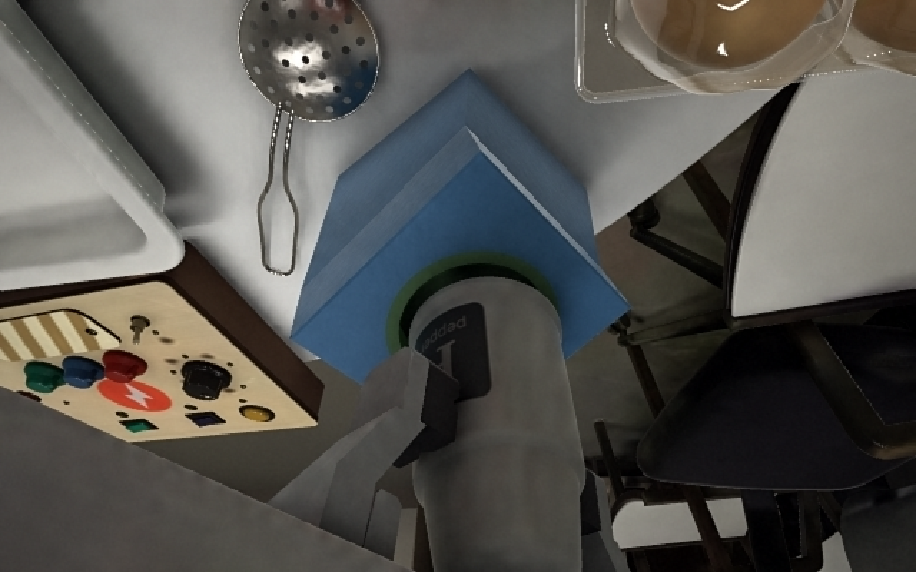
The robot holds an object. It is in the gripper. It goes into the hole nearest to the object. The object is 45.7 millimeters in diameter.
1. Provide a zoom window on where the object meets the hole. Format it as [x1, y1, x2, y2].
[250, 72, 750, 572]
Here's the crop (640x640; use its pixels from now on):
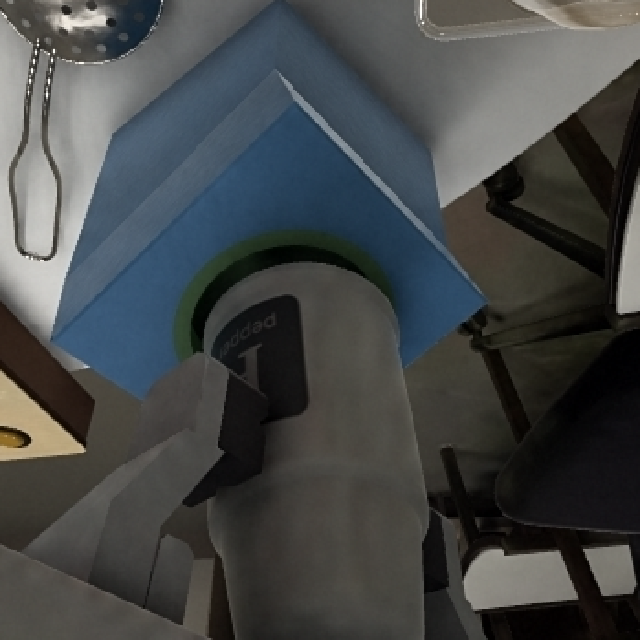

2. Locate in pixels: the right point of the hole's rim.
(379, 303)

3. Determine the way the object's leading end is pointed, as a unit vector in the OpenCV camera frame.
[-0.02, -0.59, 0.81]

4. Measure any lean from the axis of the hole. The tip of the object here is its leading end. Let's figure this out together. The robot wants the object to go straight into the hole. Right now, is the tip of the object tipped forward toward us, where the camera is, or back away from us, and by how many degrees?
Forward toward us, 4 degrees.

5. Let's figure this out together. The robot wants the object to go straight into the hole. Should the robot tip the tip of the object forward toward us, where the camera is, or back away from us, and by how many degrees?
Back away from us, 4 degrees.

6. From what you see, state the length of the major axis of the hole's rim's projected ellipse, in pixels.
192

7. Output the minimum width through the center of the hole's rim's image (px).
156

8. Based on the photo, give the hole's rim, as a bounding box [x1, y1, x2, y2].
[190, 245, 380, 404]

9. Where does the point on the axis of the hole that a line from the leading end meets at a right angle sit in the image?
(290, 342)

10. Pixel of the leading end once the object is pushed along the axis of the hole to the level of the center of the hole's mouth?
(297, 327)

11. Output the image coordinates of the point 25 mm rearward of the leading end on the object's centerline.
(308, 420)

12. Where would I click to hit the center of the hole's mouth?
(286, 330)

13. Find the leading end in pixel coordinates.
(300, 340)

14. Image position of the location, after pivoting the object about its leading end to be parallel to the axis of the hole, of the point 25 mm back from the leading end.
(322, 411)

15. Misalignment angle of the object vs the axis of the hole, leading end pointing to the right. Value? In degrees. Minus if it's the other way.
8

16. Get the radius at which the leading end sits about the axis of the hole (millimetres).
2.6
